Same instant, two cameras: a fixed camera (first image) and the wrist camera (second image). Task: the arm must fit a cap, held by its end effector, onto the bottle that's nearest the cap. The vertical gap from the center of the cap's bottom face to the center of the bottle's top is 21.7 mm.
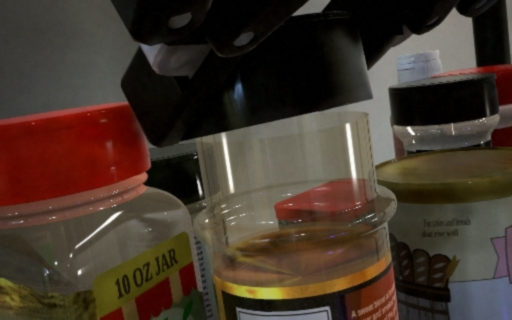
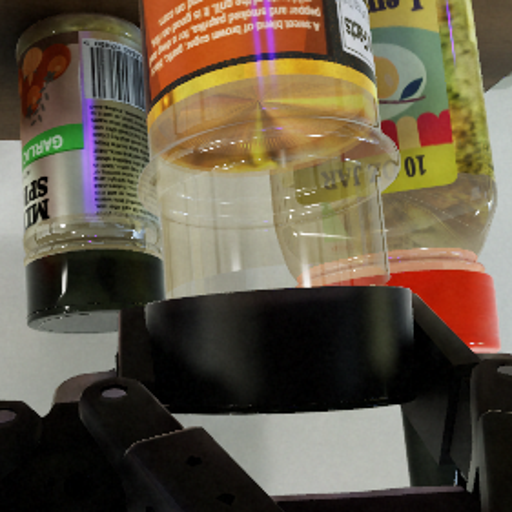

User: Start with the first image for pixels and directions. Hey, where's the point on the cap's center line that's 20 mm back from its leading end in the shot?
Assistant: [255, 48]

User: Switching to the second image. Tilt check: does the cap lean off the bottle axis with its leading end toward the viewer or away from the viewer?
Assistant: Toward

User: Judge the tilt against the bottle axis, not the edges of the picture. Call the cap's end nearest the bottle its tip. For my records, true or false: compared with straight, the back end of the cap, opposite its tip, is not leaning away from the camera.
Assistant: False

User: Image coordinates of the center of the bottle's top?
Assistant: [266, 197]

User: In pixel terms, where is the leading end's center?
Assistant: [274, 299]

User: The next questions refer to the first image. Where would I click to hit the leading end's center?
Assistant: [271, 121]

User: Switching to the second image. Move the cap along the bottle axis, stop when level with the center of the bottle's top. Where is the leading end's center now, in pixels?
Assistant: [265, 202]

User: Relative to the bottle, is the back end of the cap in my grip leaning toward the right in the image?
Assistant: No

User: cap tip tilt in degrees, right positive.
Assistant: 2

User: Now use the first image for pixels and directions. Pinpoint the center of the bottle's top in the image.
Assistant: [291, 199]

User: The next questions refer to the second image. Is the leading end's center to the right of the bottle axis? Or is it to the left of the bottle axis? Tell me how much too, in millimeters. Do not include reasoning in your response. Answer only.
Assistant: Left, 0.4 mm

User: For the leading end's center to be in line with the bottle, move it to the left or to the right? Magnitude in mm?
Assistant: Right, 0.4 mm

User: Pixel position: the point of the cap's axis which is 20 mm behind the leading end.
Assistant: [279, 392]

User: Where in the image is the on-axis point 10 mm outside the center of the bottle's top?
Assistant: [270, 242]

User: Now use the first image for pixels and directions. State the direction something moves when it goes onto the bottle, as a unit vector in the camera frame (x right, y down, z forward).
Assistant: [0.15, 0.98, 0.15]

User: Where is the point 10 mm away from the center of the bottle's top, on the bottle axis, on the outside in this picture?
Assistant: [286, 163]

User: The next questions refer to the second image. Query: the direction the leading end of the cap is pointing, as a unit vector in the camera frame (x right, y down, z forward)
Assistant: [-0.05, -1.00, 0.04]

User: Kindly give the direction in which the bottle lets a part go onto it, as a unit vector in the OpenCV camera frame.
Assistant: [-0.06, -0.99, 0.16]

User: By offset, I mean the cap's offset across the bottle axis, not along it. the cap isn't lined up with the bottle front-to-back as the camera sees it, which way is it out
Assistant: back, away from the camera

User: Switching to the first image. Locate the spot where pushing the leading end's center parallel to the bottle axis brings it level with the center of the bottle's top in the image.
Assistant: [282, 199]

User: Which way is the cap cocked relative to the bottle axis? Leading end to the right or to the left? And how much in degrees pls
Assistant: Right, 4°

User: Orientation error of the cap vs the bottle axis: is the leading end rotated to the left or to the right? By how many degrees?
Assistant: Right, 4°

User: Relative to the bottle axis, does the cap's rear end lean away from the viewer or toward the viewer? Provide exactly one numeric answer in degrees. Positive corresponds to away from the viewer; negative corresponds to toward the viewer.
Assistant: +5

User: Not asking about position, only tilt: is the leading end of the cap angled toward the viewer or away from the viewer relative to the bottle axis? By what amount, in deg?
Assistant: Toward, 5°
